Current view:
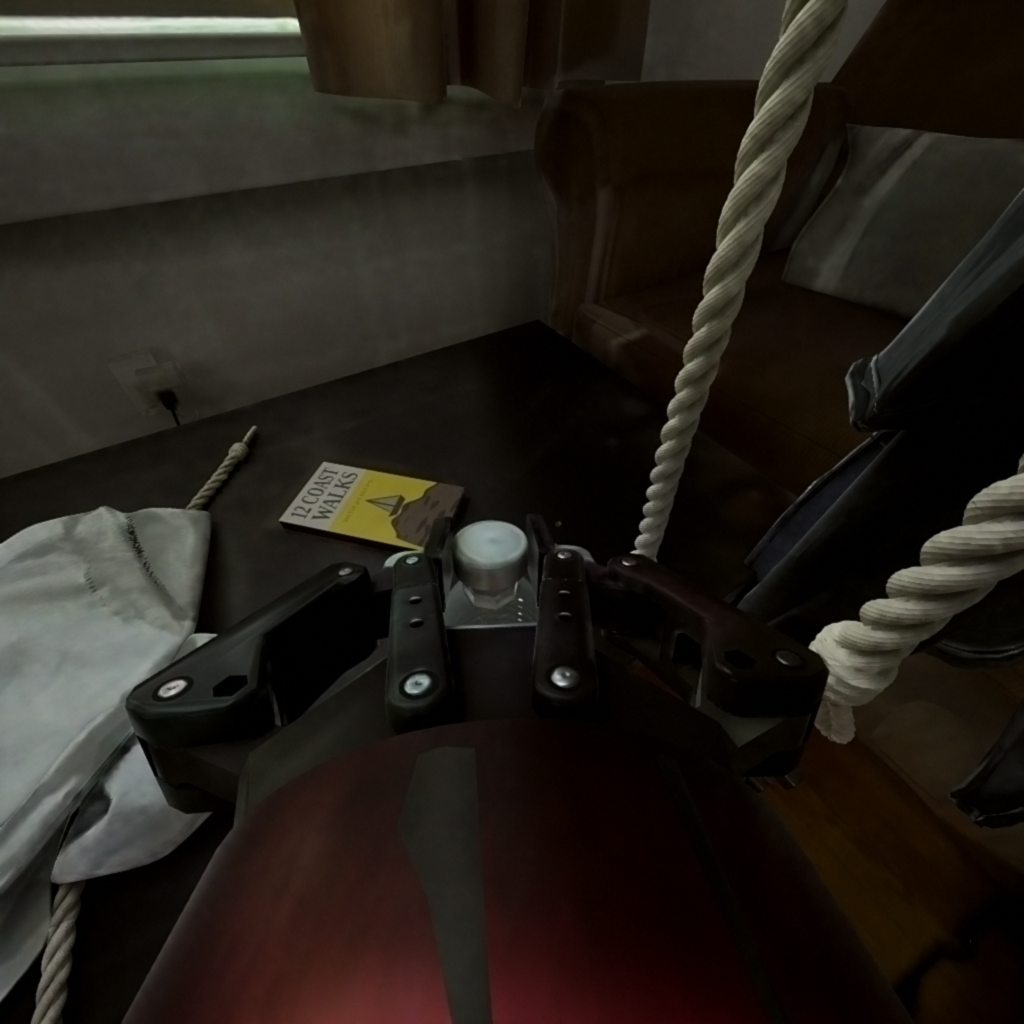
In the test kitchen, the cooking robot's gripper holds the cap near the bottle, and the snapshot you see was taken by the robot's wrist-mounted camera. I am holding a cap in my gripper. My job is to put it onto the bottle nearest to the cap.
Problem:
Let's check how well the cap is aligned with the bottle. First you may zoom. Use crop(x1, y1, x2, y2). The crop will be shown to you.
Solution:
crop(440, 530, 560, 650)
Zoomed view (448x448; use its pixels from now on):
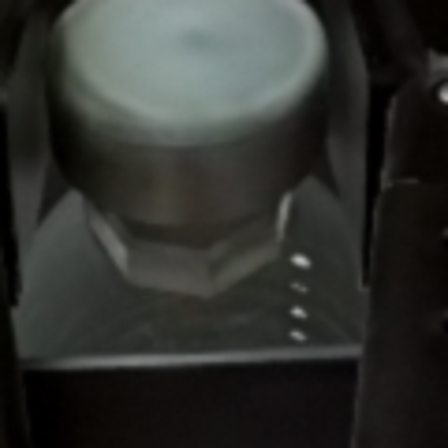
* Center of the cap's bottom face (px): (189, 128)
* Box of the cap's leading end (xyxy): [50, 43, 326, 227]
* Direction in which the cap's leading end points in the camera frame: [0.01, 0.83, 0.56]
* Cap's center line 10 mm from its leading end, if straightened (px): (185, 74)
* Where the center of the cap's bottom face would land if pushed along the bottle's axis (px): (193, 192)

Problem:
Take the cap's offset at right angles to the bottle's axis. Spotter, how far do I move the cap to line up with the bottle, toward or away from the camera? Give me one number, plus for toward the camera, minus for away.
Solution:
-3.2 mm

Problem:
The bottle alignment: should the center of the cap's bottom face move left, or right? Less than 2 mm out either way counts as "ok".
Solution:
ok

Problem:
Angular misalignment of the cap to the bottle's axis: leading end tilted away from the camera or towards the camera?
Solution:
Towards

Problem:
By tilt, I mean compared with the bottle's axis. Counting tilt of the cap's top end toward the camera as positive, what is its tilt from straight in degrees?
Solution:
-16°
